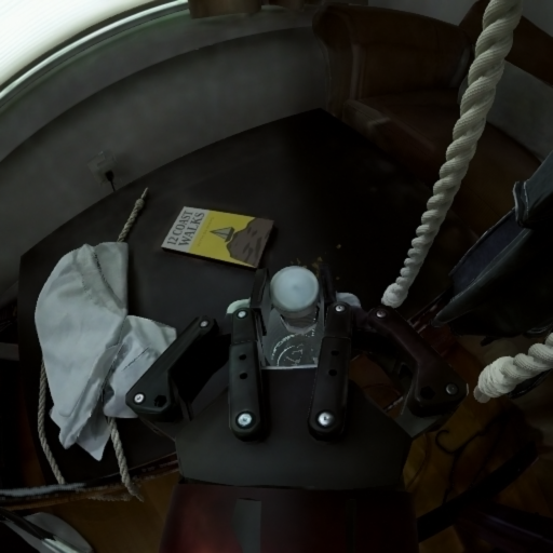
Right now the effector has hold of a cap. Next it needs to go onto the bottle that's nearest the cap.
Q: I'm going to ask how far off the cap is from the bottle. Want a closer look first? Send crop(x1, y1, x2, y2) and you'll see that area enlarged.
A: crop(230, 220, 350, 340)
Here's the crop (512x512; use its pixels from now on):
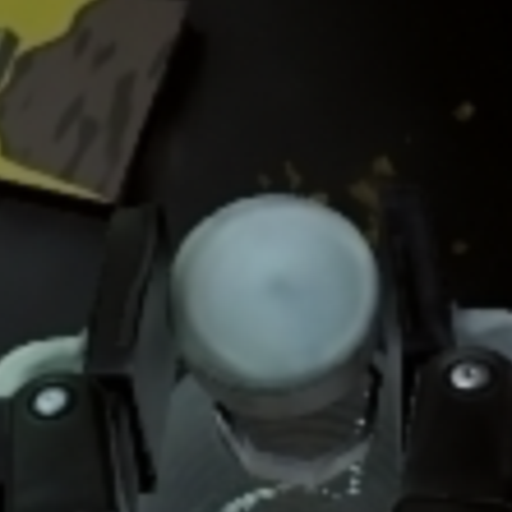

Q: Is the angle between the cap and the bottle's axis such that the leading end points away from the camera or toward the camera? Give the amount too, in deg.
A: Away, 2°

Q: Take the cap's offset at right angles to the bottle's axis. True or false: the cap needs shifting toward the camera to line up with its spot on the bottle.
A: True

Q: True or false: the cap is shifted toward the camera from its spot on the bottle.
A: False

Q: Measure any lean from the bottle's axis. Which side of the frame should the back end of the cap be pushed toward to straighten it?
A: Right

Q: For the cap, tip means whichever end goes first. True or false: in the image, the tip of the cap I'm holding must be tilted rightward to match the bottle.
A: False

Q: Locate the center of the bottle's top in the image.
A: [298, 391]

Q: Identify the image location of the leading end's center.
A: [278, 320]

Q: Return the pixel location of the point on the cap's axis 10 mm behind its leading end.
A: [271, 293]

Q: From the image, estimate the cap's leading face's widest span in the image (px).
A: 206 px

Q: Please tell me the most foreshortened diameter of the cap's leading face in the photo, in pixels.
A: 189 px

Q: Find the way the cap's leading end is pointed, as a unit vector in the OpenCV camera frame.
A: [0.16, 0.44, 0.89]

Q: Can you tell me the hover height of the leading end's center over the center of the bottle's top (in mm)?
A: 3 mm

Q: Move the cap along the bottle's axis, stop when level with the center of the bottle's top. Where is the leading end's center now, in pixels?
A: [279, 329]

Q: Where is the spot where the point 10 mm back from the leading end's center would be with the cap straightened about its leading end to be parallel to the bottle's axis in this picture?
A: [278, 290]
